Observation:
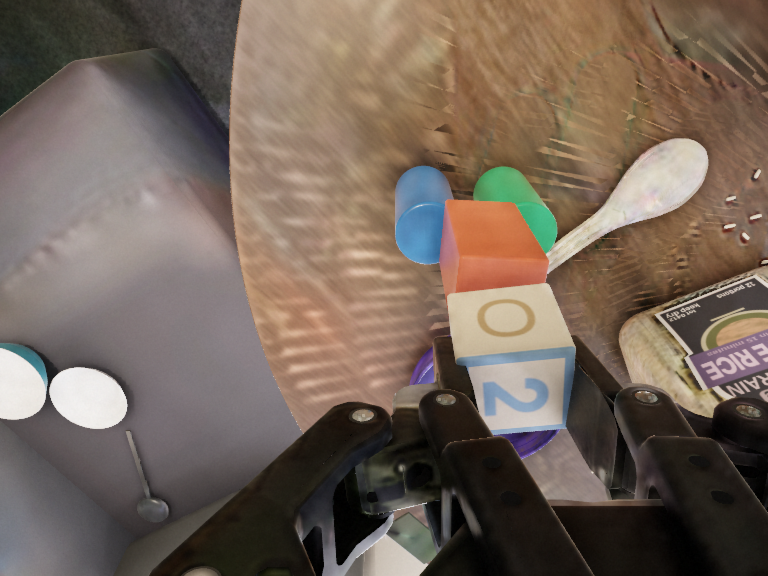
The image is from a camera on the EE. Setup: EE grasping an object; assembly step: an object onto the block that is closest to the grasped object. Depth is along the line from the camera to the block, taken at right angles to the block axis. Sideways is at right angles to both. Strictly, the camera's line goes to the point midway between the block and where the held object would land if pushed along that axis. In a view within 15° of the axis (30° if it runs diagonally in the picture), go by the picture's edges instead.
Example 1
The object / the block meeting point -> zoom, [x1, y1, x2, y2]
[390, 210, 630, 450]
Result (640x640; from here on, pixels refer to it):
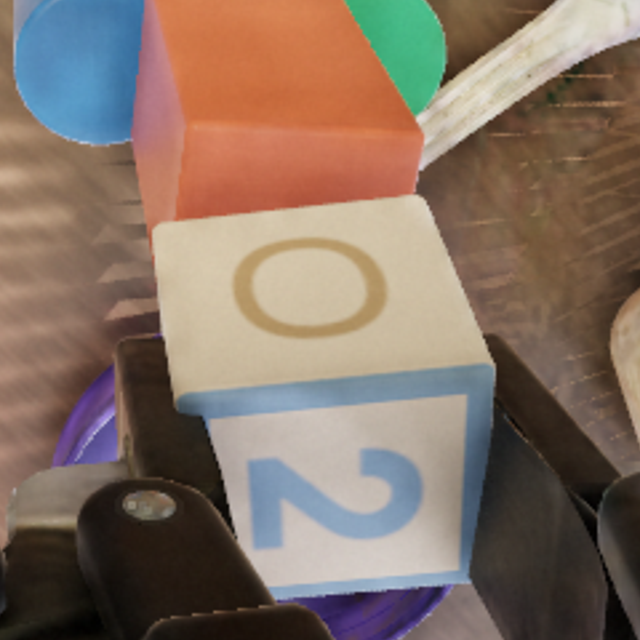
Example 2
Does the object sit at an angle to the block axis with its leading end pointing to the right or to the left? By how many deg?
2° right
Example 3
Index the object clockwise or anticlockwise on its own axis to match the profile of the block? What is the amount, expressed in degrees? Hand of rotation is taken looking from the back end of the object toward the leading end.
11° clockwise
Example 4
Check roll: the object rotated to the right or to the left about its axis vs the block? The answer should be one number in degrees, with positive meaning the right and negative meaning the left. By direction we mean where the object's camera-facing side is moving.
-11
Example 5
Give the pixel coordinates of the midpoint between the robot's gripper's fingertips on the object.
[302, 416]
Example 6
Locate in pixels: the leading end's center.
[290, 310]
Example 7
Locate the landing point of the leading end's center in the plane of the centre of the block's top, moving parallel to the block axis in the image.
[270, 249]
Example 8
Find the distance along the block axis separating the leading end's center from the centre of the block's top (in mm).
14.9
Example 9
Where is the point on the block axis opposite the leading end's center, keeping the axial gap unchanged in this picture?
[312, 295]
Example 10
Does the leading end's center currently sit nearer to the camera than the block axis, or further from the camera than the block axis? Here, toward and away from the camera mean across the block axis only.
further
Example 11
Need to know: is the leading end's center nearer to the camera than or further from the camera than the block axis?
further
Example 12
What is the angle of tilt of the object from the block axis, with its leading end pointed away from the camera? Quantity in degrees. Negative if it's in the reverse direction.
-6
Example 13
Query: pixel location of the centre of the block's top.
[291, 234]
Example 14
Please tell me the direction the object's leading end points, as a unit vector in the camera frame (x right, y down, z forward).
[0.02, -0.56, 0.83]
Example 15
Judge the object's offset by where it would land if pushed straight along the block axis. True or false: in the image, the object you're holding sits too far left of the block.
True
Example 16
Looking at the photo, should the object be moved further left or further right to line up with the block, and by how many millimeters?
Further right, 3.0 mm
